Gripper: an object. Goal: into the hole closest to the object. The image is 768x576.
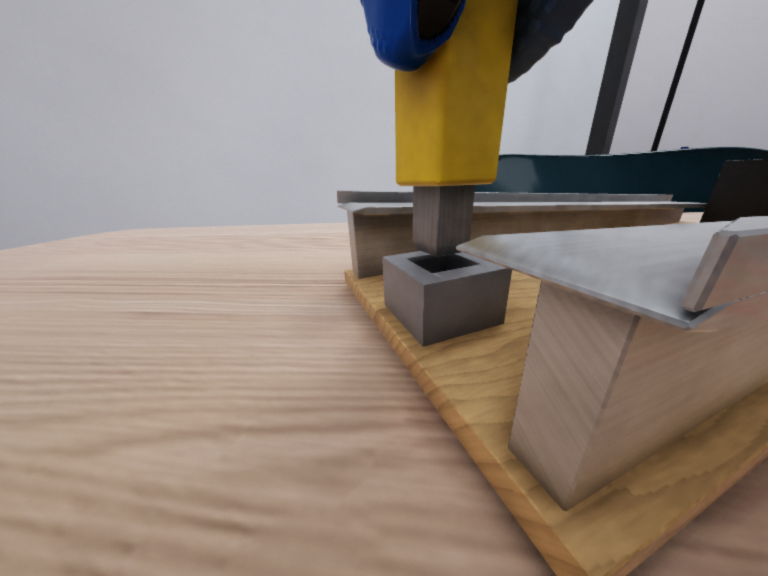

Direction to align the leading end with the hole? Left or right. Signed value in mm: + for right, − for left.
0.5
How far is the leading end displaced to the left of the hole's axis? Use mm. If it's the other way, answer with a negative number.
0.5
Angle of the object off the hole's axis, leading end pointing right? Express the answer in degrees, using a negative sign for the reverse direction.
-1
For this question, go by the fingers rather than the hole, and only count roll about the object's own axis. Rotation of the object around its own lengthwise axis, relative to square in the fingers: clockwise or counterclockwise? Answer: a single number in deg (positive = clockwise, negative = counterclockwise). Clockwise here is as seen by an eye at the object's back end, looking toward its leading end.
5
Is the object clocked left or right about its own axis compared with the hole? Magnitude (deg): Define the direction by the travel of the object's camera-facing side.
Right, 7 degrees
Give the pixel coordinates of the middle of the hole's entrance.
x=441, y=261
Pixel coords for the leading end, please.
x=439, y=251
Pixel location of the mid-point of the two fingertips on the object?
x=443, y=74
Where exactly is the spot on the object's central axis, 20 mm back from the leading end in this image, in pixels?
x=443, y=178
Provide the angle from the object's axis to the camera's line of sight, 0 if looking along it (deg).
76 degrees
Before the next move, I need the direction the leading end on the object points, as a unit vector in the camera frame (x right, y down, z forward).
[0.03, 0.93, 0.38]
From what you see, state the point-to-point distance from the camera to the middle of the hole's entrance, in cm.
8.1 cm
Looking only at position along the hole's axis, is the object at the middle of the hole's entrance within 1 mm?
No
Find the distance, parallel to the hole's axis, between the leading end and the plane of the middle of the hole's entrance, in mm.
3.1 mm
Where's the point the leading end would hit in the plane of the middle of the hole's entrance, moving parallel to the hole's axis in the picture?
x=439, y=261
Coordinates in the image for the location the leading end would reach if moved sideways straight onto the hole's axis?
x=441, y=251
